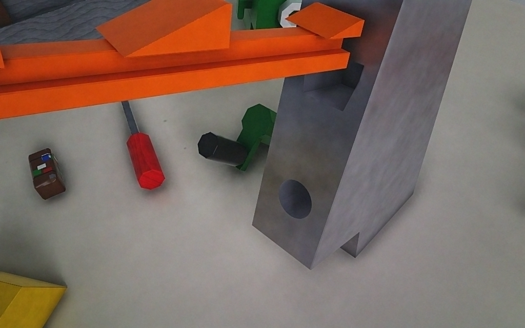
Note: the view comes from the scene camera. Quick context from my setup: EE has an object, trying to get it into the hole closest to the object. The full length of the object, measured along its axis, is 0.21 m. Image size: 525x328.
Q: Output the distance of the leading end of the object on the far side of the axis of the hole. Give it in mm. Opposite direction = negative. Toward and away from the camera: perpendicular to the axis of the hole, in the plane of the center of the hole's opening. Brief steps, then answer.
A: Leading end at (334, 36), hole at (328, 78)
Gap along the axis ≈ 4.2 mm
Pushed straight in, it lands at (341, 35)
Its miss has a component of 17.0 px towards the camera
Scale that way ≈ 2.66 px/mm
Offset = 17.0 / 2.66 = 6.4 mm
Final answer: -6.4
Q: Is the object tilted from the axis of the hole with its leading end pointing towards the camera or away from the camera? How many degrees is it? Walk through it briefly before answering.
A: If it were straight, the object would be seen about 32° from end-on
It's seen about 45° from end-on
Its rear end leans 45 - 32 = 13° away from the camera, so its leading end points towards the camera
Final answer: 13° towards
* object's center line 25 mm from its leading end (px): (269, 41)
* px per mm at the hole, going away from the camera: 2.5
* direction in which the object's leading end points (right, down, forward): [0.82, -0.23, 0.53]
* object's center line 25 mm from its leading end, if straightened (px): (283, 39)
